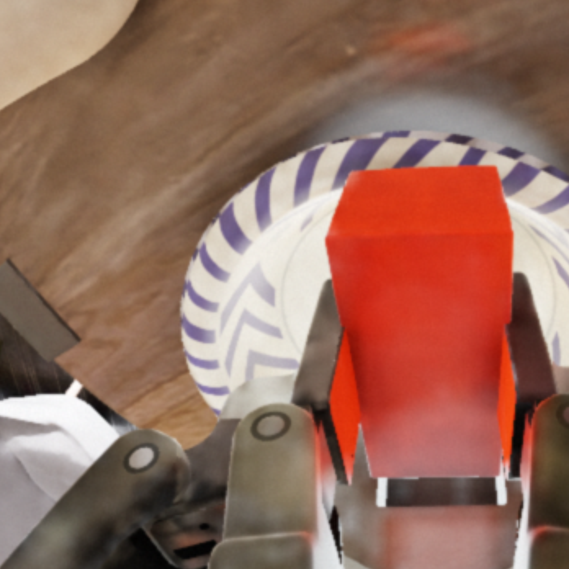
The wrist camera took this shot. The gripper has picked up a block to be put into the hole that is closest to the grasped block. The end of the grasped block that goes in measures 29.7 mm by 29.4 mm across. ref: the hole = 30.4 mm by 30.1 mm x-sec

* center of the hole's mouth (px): [440, 455]
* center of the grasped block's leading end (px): [435, 431]
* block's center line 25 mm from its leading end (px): [430, 350]
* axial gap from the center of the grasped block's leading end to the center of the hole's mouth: 6 mm
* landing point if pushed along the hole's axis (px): [436, 447]
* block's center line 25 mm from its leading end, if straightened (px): [431, 351]
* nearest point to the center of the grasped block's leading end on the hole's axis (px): [439, 439]

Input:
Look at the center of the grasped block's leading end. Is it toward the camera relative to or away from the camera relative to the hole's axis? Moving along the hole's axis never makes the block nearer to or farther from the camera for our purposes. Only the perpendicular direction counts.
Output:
away

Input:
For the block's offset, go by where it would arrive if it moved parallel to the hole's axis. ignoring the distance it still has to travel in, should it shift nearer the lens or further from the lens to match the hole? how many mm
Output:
nearer the lens, 3 mm

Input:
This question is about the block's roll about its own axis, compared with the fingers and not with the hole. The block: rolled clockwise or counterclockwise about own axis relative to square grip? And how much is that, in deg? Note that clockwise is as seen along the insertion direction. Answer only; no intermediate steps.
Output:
2° clockwise

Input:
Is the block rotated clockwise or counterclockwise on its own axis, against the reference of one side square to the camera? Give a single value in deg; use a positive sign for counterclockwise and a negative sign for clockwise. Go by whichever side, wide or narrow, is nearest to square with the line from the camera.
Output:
-4

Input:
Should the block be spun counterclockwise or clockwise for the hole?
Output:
Counterclockwise

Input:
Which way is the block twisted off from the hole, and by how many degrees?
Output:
Clockwise, 2°

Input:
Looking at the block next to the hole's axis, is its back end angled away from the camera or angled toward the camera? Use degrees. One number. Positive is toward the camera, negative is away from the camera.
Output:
-1
